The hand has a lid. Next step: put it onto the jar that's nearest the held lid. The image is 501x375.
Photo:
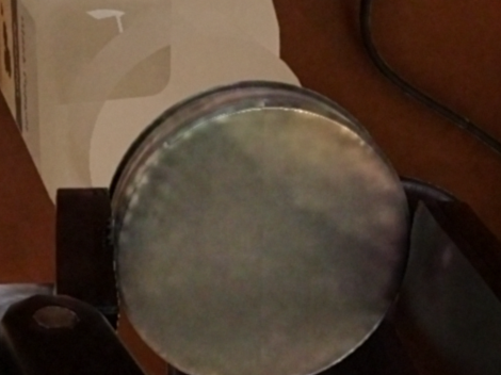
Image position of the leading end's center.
(247, 226)
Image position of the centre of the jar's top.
(201, 150)
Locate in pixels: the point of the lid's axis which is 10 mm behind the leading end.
(260, 248)
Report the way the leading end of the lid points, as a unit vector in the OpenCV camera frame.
[-0.01, -0.32, 0.95]
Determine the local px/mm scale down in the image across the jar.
5.8
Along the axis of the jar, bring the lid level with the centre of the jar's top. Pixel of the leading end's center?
(206, 176)
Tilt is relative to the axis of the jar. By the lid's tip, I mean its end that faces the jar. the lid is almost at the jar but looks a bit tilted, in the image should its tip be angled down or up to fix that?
its tip should be angled up.
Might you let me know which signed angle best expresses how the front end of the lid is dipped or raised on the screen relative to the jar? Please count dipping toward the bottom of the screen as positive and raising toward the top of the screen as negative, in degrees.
+7°
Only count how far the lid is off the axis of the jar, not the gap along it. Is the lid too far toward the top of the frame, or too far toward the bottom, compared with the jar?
Too far toward the bottom
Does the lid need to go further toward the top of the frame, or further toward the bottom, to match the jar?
Further toward the top
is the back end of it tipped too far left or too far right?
left
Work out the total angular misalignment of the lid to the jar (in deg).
12 degrees
